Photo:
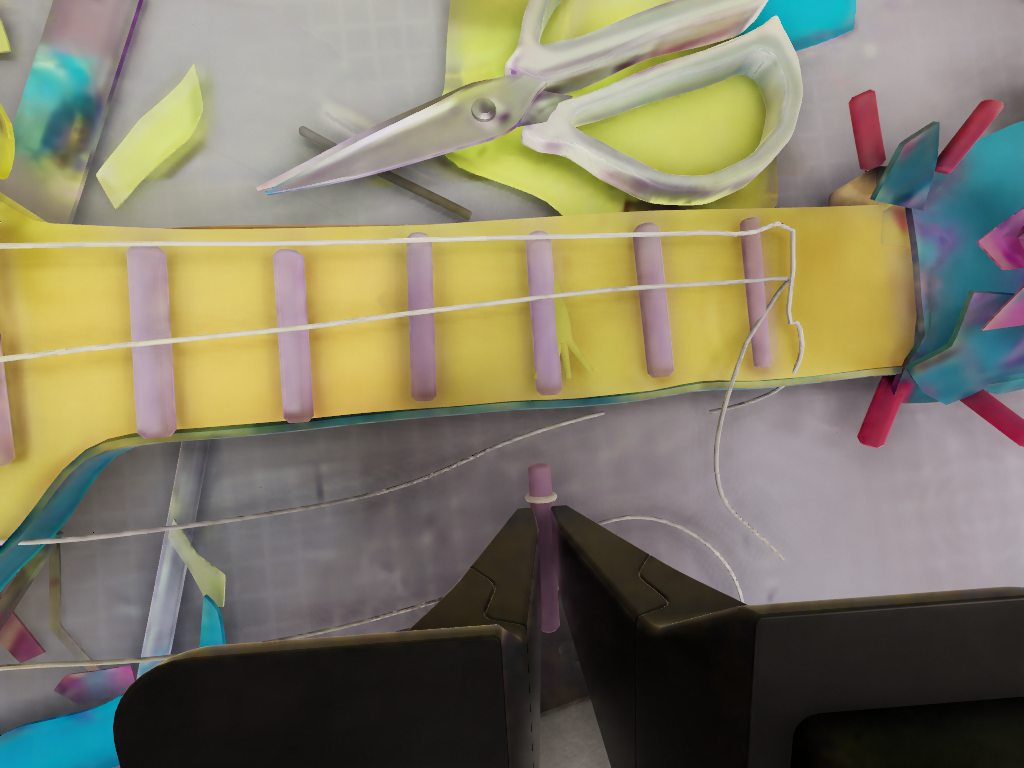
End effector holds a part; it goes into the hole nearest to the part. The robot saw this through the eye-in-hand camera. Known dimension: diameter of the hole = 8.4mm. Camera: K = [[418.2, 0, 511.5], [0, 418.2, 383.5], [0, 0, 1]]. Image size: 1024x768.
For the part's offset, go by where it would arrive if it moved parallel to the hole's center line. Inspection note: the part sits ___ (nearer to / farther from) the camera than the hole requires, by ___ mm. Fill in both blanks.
Farther from, 2.1 mm
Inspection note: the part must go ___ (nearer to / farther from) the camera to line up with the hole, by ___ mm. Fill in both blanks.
Nearer to, 2.1 mm
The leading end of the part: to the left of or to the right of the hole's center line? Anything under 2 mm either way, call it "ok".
left
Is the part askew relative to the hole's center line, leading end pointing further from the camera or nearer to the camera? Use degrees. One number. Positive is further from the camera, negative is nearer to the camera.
1
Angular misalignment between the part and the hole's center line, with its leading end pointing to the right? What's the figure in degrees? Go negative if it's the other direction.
0
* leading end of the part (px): (548, 628)
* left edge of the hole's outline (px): (558, 650)
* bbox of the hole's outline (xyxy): [558, 639, 594, 661]
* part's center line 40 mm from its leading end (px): (538, 464)
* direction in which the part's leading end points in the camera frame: [0.06, 1.00, -0.02]
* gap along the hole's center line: 4.1 mm
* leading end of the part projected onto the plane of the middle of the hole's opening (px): (549, 645)
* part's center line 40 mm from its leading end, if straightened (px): (538, 463)
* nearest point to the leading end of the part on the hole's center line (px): (575, 632)
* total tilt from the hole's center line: 1°
